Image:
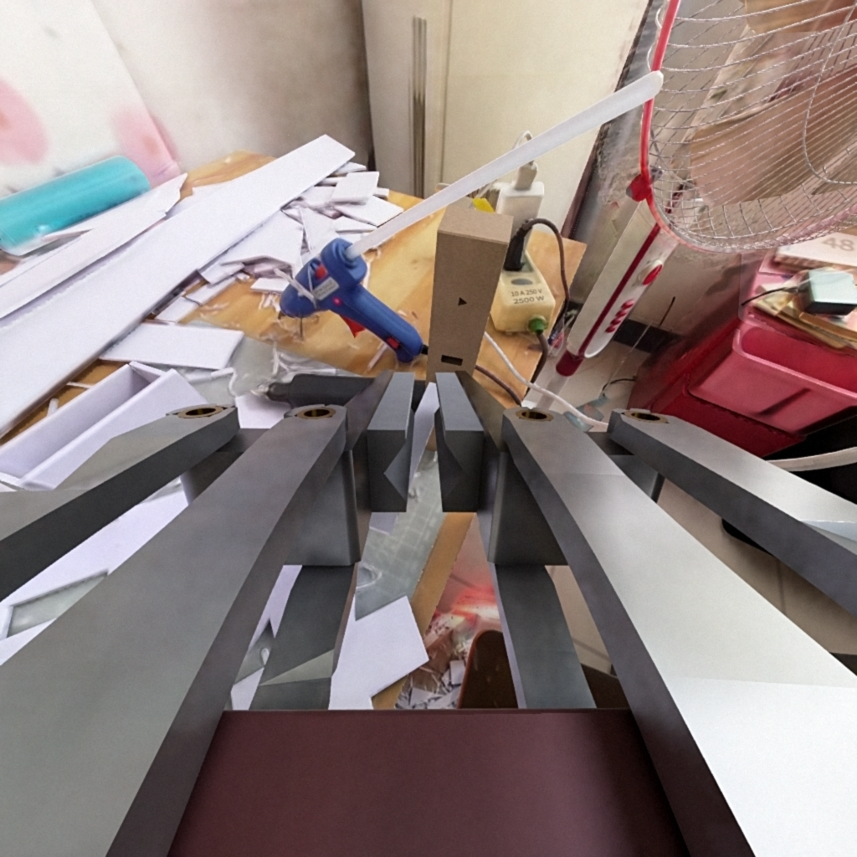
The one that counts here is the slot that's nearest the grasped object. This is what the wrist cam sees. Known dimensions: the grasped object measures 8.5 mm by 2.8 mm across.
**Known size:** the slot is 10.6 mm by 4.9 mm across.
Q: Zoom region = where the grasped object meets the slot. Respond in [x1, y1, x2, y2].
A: [370, 340, 540, 510]
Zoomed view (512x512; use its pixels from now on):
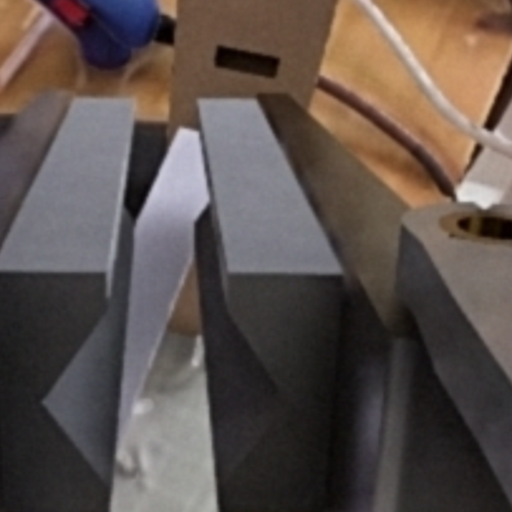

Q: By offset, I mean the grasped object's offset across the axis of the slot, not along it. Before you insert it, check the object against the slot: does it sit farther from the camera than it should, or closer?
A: Closer

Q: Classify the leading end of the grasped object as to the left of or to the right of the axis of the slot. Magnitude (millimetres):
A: left, 2.7 mm

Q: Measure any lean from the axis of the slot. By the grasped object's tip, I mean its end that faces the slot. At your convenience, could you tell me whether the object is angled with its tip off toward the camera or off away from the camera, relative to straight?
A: Away

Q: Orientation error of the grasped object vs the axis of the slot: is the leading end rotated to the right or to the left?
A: right
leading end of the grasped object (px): (206, 140)
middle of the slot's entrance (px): (245, 62)
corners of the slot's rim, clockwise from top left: (214, 44), (280, 58), (275, 79), (212, 66)
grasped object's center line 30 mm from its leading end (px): (138, 303)
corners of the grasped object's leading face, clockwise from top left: (179, 126), (235, 141), (233, 154), (178, 139)
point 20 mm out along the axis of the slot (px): (221, 158)
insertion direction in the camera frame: [0.22, -0.83, 0.51]
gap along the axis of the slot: 20.6 mm
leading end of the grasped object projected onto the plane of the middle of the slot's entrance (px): (233, 40)
